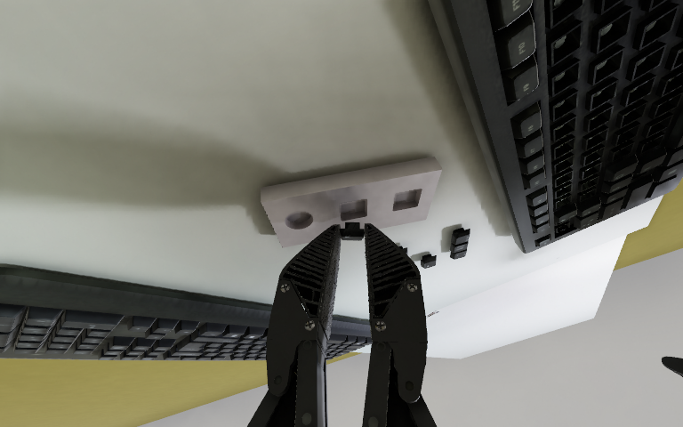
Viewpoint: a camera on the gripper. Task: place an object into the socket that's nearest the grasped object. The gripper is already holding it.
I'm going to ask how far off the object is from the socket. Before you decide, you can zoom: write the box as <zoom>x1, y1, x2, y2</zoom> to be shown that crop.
<zoom>300, 160, 400, 260</zoom>
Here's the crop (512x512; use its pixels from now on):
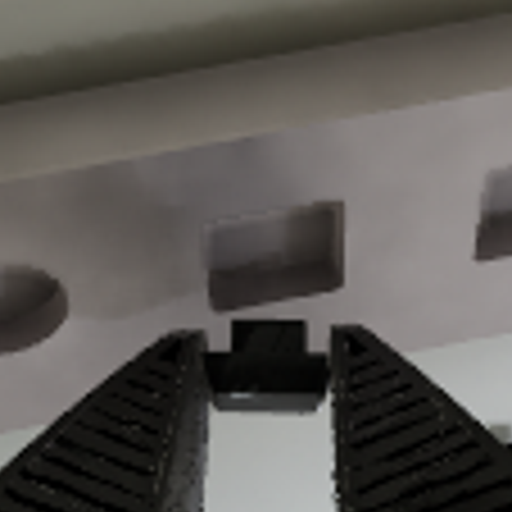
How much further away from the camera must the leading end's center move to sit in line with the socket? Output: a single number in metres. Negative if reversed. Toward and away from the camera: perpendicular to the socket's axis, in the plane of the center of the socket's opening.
-0.0015
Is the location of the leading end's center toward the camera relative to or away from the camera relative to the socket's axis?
away
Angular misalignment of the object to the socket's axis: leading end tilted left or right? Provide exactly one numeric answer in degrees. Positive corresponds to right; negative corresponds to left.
16
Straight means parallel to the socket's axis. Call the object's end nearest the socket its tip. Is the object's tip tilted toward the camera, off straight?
Yes.
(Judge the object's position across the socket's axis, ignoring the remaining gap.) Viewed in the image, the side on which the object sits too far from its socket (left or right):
Left
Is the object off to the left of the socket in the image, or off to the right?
It's off to the left.
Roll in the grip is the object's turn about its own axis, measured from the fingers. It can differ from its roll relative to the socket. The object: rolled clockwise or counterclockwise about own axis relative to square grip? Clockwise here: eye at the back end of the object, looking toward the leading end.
clockwise
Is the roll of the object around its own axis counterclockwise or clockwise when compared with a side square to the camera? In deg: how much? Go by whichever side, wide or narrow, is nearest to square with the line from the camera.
clockwise, 1°
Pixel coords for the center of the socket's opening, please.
(275, 258)
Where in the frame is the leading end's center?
(268, 329)
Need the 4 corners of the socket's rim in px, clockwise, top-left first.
(201, 224), (345, 197), (343, 289), (210, 315)
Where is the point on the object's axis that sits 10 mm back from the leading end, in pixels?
(267, 402)
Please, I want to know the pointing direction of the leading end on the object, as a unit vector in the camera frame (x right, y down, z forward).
[0.02, -0.95, 0.30]
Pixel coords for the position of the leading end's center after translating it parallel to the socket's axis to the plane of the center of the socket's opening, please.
(252, 272)
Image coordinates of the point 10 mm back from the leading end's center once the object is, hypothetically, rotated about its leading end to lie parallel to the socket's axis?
(284, 389)
